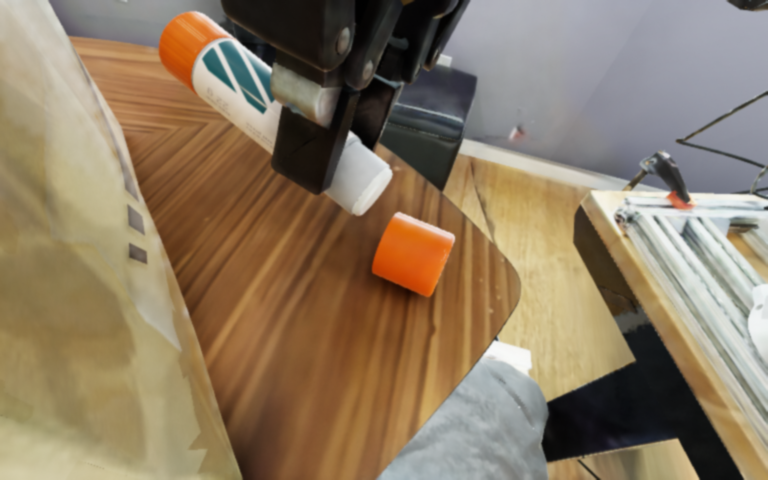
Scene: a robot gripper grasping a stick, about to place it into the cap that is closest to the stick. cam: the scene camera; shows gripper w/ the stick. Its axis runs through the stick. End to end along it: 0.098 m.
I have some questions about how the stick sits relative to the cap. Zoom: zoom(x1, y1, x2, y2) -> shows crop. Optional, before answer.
zoom(150, 0, 490, 340)
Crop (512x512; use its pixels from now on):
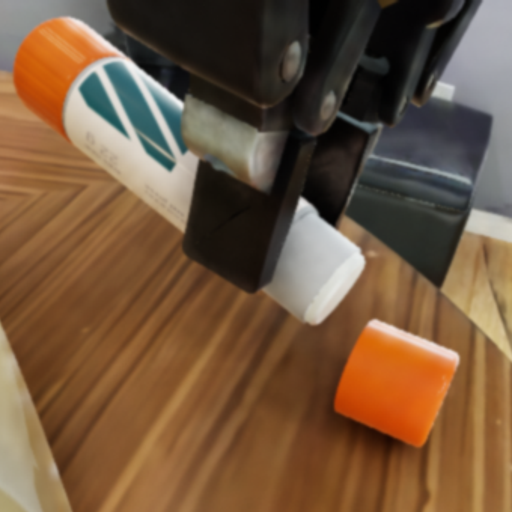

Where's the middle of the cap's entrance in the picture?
(355, 365)

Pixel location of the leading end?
(341, 294)

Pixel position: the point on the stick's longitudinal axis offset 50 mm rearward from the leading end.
(195, 177)

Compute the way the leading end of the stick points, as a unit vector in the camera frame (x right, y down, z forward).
[0.78, 0.62, -0.02]

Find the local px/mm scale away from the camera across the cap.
0.6

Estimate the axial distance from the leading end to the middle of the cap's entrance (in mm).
9.8 mm

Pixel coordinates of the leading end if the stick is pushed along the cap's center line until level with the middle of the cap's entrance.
(375, 307)

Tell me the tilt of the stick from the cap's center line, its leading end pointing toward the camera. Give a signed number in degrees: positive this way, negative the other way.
-8

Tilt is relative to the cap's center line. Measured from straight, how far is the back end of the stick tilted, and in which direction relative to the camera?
8°, toward the camera

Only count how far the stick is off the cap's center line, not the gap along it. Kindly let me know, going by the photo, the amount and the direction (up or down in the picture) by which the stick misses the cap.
Up, 16.4 mm

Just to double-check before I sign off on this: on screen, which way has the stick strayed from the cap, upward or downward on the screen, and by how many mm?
Upward, 16.4 mm

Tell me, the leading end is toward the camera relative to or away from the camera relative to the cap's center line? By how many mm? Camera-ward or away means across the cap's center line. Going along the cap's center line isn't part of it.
Hard to tell from this view: probably between 12.0 mm toward and 2.0 mm toward. I'd look again from closer, or from another side.

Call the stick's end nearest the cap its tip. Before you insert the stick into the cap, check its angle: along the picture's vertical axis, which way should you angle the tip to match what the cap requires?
Up

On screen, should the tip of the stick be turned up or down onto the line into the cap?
up
